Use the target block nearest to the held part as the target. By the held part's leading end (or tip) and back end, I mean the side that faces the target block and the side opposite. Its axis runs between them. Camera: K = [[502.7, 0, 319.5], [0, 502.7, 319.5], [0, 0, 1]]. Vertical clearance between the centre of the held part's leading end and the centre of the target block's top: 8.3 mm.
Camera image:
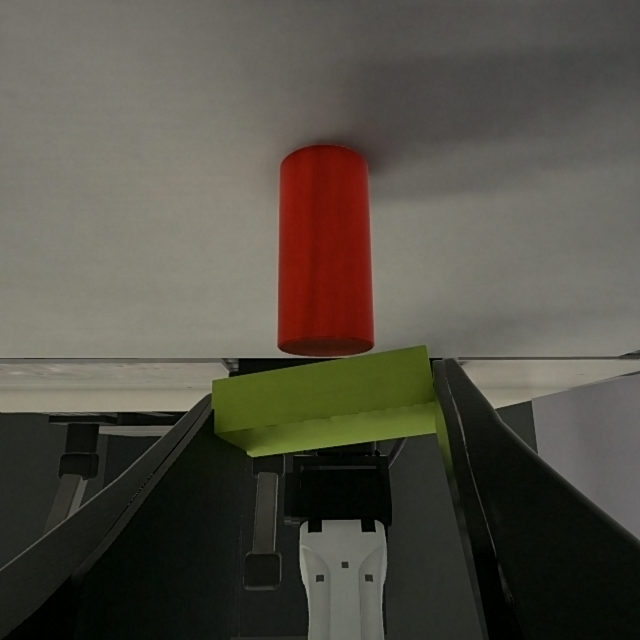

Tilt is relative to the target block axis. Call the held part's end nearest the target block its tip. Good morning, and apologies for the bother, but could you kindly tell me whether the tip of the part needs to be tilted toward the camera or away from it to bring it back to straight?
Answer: Toward

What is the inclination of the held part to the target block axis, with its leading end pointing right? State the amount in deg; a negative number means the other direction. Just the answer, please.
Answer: -3.7

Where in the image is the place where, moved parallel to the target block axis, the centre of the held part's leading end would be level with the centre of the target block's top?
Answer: [327, 348]

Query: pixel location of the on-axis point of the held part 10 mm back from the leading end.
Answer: [331, 420]

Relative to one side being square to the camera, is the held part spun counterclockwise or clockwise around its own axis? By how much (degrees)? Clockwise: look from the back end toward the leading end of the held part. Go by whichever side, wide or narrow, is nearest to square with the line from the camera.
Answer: Counterclockwise, 12.2°

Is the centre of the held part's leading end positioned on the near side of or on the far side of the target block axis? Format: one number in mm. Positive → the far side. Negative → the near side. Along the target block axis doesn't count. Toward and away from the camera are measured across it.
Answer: 0

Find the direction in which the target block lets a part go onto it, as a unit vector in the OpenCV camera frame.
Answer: [-0.01, -0.97, 0.25]

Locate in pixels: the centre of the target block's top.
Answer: [325, 348]
